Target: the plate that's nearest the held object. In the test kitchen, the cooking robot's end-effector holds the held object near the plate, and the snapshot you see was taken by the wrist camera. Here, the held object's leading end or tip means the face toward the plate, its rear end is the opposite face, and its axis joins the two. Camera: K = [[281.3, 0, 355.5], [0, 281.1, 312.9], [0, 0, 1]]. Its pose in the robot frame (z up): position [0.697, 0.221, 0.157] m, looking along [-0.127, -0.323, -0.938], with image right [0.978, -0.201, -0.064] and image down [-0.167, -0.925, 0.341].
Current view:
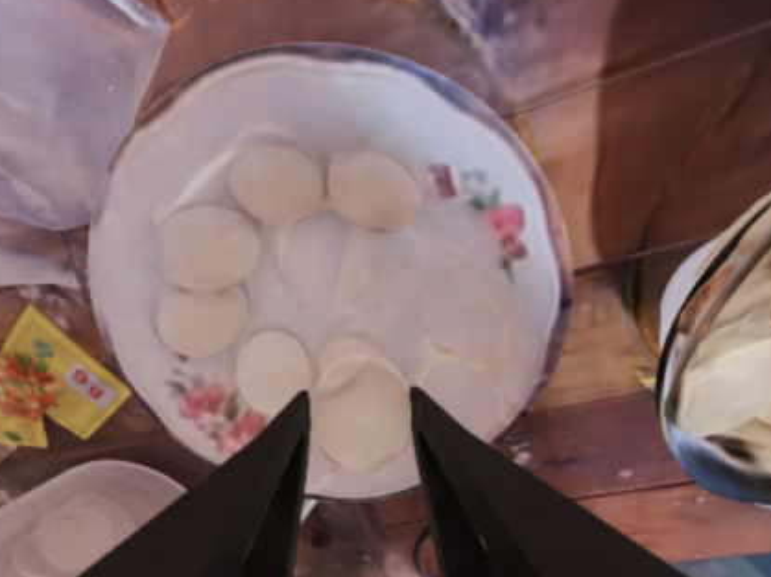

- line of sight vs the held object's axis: 47°
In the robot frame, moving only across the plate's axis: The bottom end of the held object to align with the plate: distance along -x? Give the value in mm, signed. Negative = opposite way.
16.4
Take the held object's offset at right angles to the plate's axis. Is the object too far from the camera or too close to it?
Too far from the camera, by 11.0 mm.
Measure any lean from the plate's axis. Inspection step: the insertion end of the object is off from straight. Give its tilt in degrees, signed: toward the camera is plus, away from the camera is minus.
7°
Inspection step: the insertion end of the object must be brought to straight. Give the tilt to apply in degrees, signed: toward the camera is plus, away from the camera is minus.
-7°
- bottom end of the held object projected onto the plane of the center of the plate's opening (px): (363,374)
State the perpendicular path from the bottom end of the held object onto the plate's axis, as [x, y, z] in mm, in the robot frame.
[-16.4, 19.0, 0.0]
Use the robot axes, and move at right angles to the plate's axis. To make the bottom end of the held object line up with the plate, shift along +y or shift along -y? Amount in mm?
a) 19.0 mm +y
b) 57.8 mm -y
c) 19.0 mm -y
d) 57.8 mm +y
a
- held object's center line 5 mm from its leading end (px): (359,423)
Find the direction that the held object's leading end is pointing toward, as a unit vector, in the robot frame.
[0.02, 0.13, -0.99]
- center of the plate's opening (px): (322,346)
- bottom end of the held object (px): (360,413)
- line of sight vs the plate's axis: 29°
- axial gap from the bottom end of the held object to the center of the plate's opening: 29.0 mm
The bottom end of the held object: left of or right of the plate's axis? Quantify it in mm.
22.5 mm right
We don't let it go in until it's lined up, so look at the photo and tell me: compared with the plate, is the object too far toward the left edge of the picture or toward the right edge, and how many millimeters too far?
Toward the right edge, 22.5 mm
